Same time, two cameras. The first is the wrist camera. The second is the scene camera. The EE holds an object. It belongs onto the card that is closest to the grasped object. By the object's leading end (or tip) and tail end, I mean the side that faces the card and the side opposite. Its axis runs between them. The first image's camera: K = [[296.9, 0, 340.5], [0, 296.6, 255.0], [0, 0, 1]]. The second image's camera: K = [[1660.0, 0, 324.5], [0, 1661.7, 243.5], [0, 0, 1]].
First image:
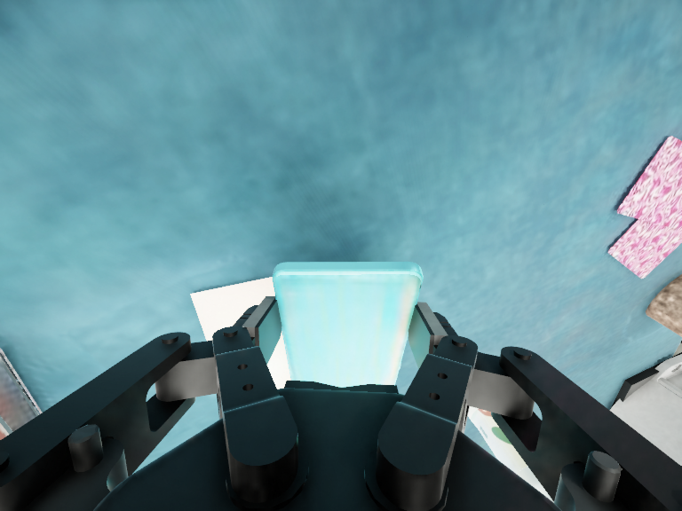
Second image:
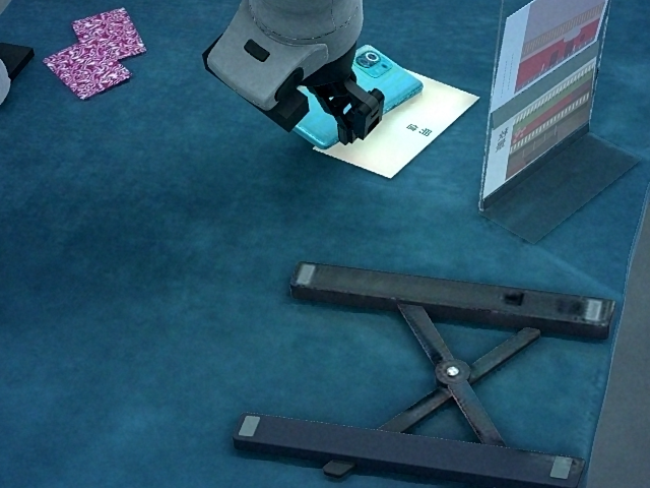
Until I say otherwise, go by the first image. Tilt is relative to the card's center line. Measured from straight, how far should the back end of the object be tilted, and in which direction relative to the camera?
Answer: 10°, toward the camera
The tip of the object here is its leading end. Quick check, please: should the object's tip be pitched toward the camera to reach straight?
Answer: No
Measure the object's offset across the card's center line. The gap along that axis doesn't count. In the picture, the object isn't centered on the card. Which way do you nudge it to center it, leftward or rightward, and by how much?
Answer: Leftward, 36 mm
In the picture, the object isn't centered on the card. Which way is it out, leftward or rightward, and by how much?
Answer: Rightward, 36 mm
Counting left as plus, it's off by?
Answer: -36 mm
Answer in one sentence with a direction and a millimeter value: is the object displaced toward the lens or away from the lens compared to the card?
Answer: It is displaced 22 mm toward the lens.
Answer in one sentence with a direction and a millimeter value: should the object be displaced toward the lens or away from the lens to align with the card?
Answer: It should be displaced 22 mm away from the lens.
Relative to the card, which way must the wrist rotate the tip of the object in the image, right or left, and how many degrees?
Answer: Left, 19 degrees
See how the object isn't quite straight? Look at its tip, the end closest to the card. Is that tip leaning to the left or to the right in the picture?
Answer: Right
